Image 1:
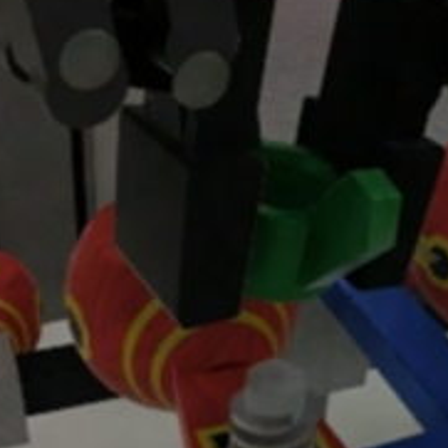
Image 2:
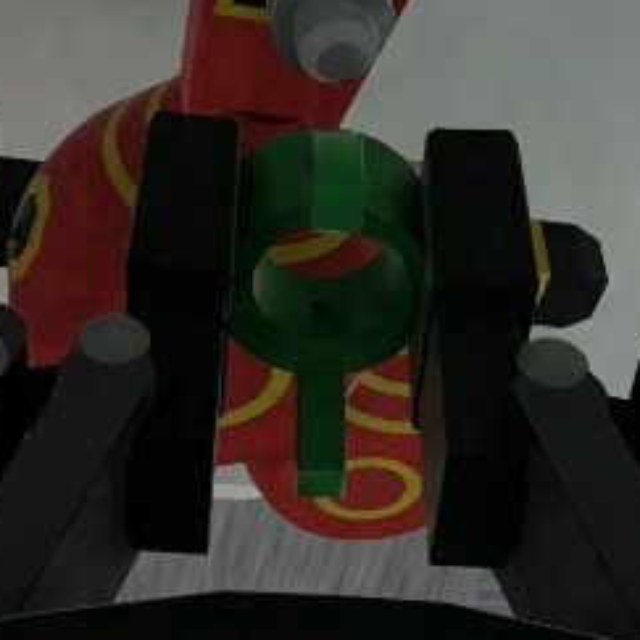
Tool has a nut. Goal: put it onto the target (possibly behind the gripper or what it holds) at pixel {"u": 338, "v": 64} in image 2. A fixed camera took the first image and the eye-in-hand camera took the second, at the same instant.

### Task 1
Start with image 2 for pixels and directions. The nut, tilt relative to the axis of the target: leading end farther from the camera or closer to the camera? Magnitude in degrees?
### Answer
farther, 9°
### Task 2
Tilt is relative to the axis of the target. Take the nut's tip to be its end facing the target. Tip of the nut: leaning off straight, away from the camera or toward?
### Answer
Away
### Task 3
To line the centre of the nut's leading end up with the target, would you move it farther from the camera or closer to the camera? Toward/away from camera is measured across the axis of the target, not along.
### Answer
closer
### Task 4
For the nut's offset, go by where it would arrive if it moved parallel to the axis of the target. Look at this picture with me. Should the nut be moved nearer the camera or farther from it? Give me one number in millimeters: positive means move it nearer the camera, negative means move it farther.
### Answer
+6.9 mm
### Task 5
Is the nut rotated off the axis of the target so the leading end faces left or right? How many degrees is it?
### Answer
right, 2°
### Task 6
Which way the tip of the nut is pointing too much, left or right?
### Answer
It points too much to the right.
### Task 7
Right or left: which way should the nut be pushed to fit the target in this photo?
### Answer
It should be pushed to the right.
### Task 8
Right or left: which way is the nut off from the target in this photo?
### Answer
It's off to the left.
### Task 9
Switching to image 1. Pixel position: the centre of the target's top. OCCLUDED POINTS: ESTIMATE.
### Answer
(276, 368)
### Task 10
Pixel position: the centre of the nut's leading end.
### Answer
(262, 257)
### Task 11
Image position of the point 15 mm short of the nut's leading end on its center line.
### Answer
(289, 144)
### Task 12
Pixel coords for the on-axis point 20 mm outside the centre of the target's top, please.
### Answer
(287, 213)
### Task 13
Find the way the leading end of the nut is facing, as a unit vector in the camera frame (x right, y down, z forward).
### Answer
[-0.23, 0.70, 0.68]
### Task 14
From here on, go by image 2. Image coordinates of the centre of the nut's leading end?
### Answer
(321, 212)
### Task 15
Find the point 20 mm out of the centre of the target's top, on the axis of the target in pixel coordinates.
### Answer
(362, 230)
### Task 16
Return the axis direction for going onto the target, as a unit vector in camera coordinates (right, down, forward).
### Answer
[-0.06, -0.71, 0.71]
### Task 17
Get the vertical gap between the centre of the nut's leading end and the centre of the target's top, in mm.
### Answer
10.7 mm
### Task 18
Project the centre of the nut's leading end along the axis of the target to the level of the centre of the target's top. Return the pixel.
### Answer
(310, 127)
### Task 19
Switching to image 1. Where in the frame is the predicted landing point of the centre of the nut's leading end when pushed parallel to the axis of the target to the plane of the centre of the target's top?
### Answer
(258, 332)
